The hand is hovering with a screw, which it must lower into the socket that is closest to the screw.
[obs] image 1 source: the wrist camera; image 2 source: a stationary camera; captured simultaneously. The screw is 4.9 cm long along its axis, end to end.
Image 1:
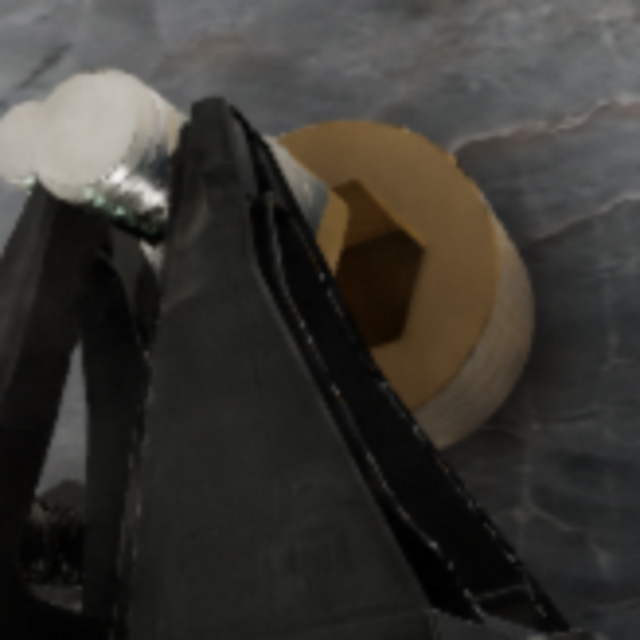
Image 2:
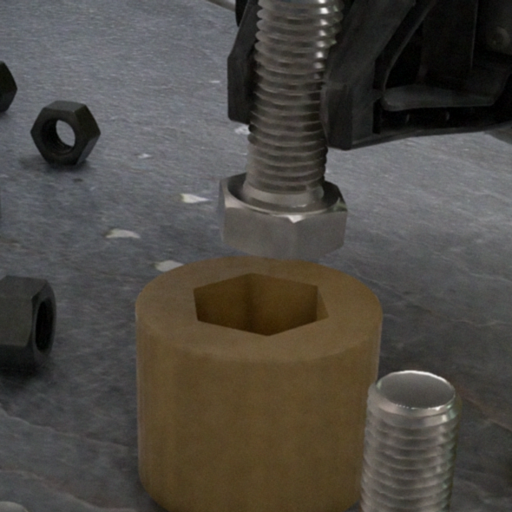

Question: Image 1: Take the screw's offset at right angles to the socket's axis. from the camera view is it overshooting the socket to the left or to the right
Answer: to the left

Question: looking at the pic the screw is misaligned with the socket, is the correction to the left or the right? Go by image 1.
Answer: to the right

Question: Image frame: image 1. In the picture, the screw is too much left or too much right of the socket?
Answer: Too much left

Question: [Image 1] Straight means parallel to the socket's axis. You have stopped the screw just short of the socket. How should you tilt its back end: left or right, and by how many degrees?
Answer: Right, 4°

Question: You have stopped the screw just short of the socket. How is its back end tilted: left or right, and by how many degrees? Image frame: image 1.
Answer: Left, 4°

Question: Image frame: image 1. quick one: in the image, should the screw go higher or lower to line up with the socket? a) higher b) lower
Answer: b

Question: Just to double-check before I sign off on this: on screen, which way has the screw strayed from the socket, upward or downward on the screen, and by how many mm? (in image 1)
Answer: Upward, 1 mm

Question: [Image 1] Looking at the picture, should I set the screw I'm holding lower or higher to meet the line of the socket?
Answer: lower
